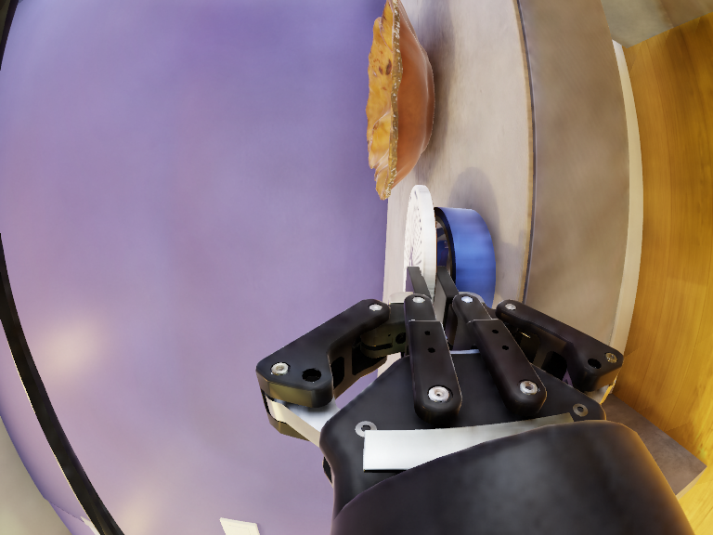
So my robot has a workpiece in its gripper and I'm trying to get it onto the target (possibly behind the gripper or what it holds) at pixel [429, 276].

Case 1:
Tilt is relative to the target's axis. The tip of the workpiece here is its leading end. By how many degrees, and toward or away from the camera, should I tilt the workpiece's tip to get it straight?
7 degrees, away from the camera.

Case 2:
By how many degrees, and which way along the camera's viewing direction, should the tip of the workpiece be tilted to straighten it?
7° away from the camera

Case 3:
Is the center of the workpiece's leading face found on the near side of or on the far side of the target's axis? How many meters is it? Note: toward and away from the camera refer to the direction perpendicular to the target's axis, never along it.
Unclear from this view: probably between 0.0070 m to the near side and 0.0030 m to the far side. A closer look or another angle would help.

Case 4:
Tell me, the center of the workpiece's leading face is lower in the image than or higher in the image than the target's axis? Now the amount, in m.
0.0079 m higher

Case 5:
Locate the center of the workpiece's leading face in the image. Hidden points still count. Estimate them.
(422,264)

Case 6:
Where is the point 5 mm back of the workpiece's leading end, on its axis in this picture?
(415,263)

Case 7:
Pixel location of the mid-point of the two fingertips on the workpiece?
(424,282)

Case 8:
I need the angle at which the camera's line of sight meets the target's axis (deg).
73

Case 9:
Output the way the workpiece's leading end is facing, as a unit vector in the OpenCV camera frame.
[1.00, 0.03, -0.06]

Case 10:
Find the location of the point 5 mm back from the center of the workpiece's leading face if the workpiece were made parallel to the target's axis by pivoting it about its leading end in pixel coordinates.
(415,263)

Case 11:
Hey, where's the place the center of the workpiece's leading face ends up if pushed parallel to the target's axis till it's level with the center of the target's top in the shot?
(431,264)
